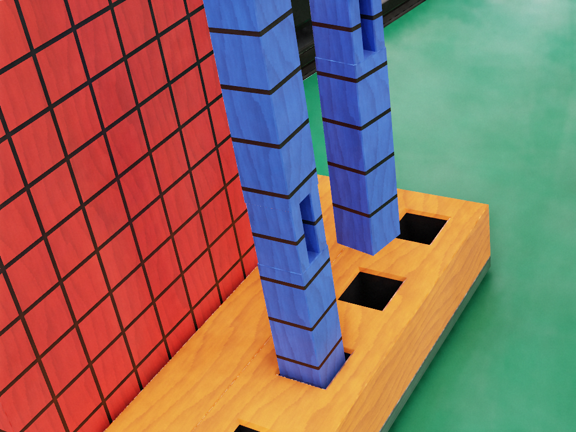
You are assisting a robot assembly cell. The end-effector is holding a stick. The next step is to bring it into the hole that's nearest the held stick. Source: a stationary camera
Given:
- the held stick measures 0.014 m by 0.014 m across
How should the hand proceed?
Tilt the stick's upper end 2° nearer to the camera, pivoting on its lower end. Twist it 10° anticlockwise, as seen from its upper end. Shift the stick 1.4 mm to the left and 1.6 mm nearer to the camera. Then push it straight in.
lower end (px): [368, 238]
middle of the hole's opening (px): [370, 288]
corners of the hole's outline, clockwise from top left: [358, 267], [405, 278], [382, 309], [335, 298]
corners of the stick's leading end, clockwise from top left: [336, 243], [364, 222], [401, 234], [373, 256]
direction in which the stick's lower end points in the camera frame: [0.13, 0.85, 0.51]
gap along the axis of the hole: 17.7 mm
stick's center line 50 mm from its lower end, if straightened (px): [350, 90]
